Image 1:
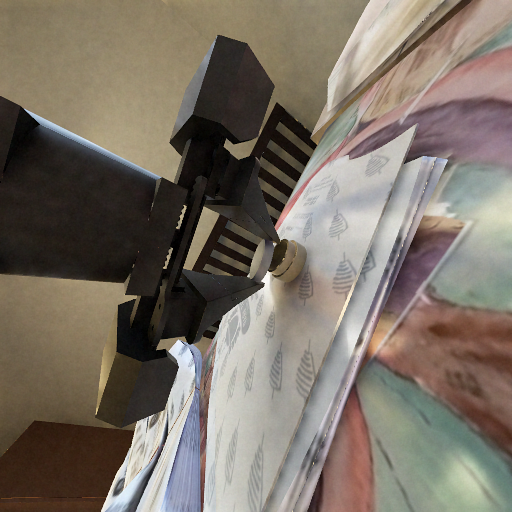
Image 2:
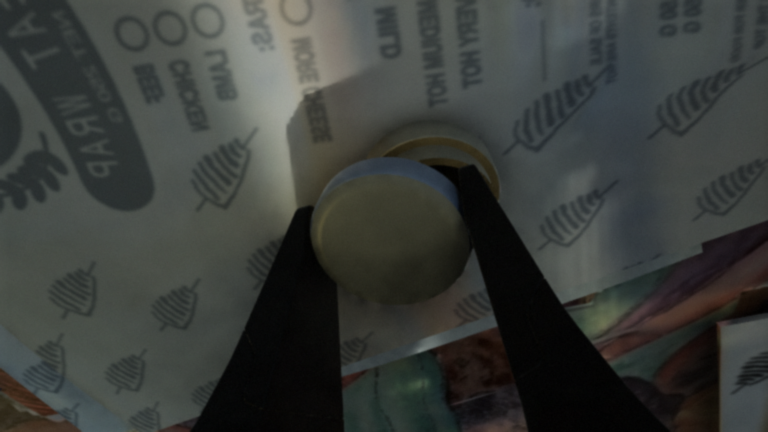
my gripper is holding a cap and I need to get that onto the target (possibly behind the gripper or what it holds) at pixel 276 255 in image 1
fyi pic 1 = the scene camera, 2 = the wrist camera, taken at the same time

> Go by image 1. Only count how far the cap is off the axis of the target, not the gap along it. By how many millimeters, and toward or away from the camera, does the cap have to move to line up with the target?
3.9 mm toward the camera.
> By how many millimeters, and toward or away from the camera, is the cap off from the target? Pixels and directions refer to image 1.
3.9 mm away from the camera.
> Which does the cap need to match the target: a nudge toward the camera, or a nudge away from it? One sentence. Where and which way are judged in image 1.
It needs a nudge toward the camera.
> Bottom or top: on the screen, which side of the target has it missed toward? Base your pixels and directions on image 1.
bottom
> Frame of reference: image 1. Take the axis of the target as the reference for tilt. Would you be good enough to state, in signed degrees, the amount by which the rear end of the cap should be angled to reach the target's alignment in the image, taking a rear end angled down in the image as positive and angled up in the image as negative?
-8°
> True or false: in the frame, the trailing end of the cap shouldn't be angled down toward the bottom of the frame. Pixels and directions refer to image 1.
True
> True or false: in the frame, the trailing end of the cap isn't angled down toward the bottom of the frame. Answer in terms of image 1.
False
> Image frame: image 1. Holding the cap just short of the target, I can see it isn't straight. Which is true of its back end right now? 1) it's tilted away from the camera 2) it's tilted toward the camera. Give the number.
1
